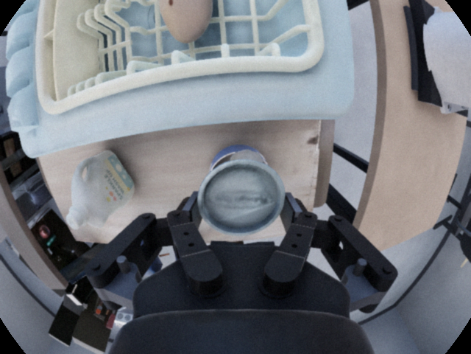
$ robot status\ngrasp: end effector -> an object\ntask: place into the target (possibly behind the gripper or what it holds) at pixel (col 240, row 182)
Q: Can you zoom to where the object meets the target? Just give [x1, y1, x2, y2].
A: [160, 100, 290, 230]
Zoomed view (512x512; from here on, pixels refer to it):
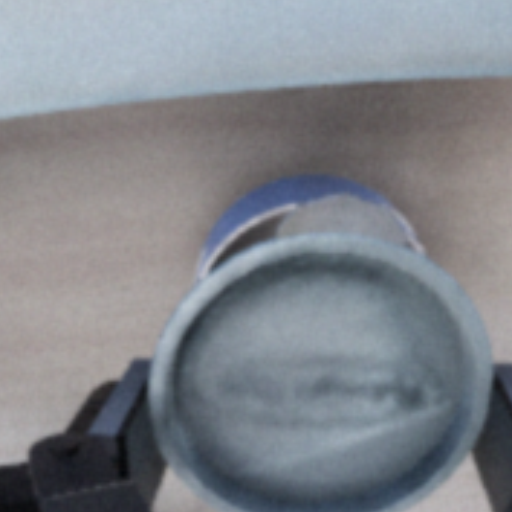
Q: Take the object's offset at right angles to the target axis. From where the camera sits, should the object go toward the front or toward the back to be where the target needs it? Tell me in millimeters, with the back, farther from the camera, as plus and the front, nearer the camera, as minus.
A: +5.4 mm
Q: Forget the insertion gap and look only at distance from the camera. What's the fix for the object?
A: Move it away from the camera.
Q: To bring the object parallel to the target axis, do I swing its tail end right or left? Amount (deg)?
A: left, 1°
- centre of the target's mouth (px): [318, 325]
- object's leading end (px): [320, 381]
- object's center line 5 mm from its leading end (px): [322, 394]
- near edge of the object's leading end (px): [294, 245]
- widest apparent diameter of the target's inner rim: 247 px
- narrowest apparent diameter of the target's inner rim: 220 px
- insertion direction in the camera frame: [-0.06, -0.42, 0.91]
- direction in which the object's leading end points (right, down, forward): [-0.08, -0.40, 0.91]
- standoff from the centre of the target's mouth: 34.3 mm
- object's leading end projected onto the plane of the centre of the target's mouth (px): [307, 306]
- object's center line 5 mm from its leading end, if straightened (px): [322, 394]
